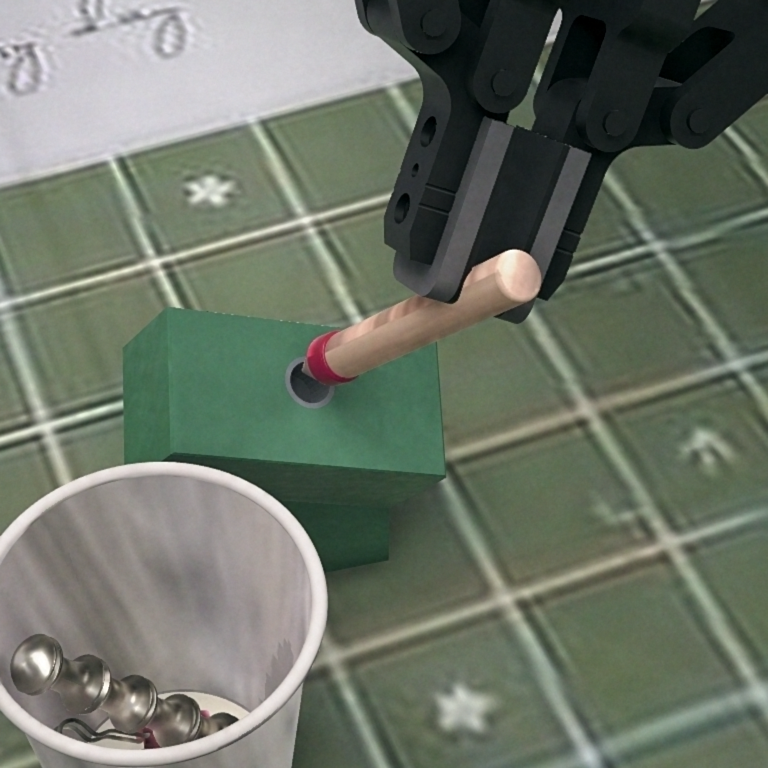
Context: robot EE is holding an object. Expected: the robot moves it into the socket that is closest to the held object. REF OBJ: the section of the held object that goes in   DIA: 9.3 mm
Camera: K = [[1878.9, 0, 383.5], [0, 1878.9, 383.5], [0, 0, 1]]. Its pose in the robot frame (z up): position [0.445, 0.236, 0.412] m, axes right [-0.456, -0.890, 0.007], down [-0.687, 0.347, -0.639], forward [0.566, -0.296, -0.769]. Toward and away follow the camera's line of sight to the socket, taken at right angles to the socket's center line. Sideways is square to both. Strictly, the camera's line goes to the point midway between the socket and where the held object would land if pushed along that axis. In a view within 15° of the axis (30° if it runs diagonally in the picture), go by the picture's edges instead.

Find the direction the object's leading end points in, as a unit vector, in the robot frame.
[0.57, 0.26, -0.78]
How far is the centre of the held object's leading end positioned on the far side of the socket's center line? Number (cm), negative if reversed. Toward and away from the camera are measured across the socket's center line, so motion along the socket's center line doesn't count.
-0.14
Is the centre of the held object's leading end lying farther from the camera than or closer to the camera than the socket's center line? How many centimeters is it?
Closer, 0.14 cm
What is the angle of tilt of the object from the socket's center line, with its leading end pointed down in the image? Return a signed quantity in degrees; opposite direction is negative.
-6.3
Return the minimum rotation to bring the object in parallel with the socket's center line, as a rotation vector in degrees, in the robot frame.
[0, 6, 2]
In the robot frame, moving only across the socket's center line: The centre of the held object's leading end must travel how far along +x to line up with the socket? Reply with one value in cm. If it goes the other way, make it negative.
-0.20
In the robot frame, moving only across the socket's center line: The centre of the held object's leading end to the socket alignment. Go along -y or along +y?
-y
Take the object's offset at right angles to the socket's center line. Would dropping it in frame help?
Yes
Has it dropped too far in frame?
No
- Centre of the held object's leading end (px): x=303, y=370
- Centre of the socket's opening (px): x=310, y=382
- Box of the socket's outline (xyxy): [290, 361, 329, 403]
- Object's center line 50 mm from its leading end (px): x=411, y=323
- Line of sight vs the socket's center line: 31.6 degrees
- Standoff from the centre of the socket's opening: 0.30 cm
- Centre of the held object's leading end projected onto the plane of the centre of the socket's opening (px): x=298, y=374
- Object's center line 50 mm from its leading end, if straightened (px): x=403, y=297
